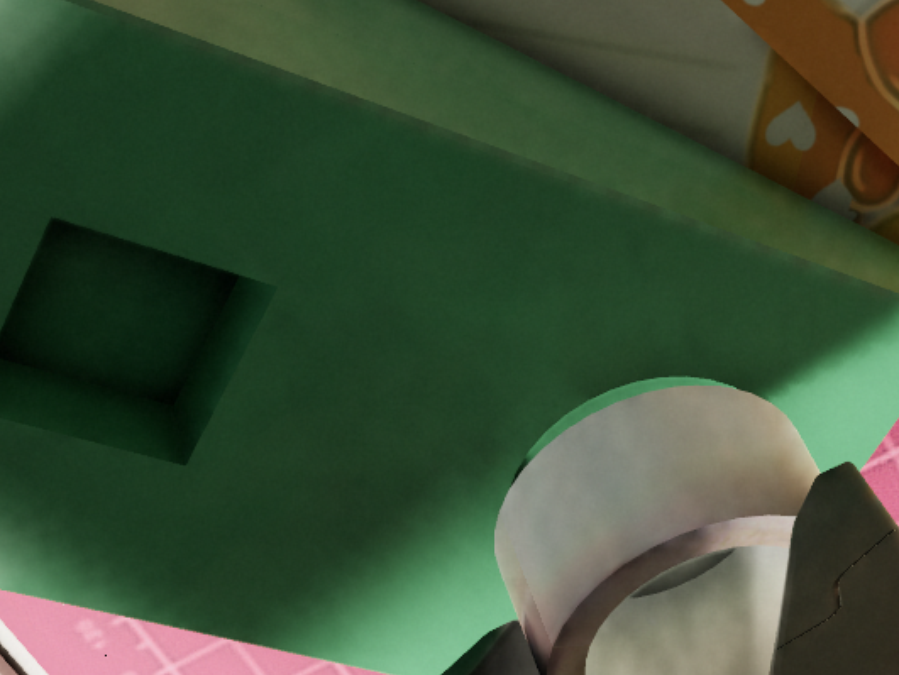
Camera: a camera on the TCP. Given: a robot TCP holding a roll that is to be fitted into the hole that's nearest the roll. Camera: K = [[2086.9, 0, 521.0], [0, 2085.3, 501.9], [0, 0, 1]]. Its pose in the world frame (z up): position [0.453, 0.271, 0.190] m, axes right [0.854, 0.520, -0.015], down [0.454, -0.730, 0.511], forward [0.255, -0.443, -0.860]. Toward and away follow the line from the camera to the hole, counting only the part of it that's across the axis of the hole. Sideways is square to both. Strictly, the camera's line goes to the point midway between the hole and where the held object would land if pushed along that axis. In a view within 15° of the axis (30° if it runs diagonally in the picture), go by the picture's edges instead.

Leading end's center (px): [651, 508]
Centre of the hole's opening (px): [647, 496]
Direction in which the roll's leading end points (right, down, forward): [-0.28, -0.69, 0.66]
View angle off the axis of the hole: 43 deg
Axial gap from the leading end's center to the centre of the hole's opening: 22.6 mm
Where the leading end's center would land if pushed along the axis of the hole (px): [594, 384]

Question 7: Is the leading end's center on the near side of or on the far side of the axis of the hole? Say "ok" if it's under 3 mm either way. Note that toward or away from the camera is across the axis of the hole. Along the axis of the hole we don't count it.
Near side

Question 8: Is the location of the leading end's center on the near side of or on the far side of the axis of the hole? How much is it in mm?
Near side, 19.3 mm

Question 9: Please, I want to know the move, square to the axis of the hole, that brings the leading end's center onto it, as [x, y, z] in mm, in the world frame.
[14.8, -11.4, -4.7]

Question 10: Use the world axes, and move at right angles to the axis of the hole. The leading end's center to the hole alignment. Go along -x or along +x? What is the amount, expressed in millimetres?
+x, 14.8 mm

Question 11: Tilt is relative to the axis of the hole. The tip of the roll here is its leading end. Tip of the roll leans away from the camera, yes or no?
No

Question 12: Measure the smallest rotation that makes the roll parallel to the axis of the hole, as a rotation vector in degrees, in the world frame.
[-4, -5, 1]

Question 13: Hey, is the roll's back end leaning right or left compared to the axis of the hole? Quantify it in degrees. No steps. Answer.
0 deg

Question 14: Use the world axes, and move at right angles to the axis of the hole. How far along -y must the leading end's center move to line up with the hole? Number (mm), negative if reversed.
11.4
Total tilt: 7 deg
